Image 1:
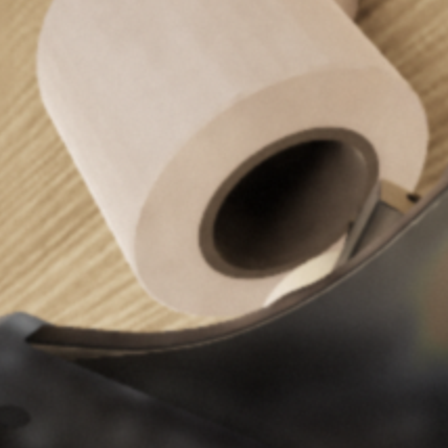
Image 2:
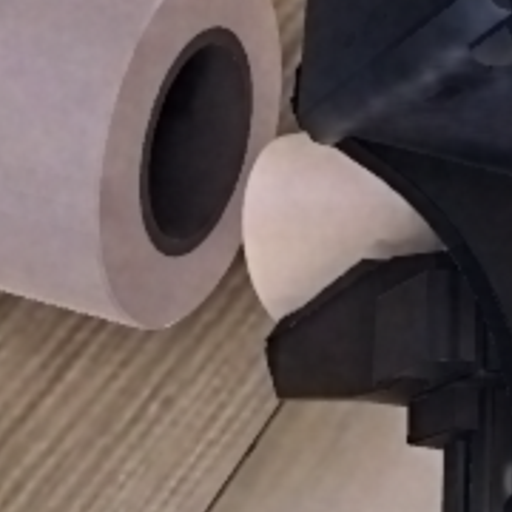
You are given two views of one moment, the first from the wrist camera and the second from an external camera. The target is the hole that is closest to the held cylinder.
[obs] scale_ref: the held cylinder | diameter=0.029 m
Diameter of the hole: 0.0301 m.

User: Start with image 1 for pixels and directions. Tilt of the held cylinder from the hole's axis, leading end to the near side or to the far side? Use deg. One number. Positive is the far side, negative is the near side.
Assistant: 20.0
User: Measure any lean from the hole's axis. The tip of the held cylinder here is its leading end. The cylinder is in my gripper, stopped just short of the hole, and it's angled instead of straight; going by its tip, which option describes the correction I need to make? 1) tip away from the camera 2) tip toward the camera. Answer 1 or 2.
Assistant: 2
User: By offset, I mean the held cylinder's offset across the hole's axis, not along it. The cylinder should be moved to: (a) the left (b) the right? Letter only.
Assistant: b
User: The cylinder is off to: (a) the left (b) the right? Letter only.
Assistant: a
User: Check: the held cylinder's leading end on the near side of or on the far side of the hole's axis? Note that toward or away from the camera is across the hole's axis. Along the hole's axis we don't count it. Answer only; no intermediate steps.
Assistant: far side
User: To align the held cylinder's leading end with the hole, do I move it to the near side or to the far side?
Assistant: near side
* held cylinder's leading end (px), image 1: (332, 321)
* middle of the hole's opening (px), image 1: (293, 209)
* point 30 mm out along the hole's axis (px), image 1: (385, 340)
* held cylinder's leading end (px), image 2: (296, 233)
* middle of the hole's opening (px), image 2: (199, 141)
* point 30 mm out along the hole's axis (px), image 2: (384, 182)
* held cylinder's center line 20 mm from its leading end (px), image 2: (416, 221)
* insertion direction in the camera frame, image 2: [-0.92, -0.16, 0.36]
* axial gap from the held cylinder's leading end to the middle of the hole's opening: 1.78 cm
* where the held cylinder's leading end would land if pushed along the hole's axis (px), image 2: (189, 208)
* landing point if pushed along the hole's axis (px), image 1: (283, 249)
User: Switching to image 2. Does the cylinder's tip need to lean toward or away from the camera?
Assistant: It needs to lean toward the camera.
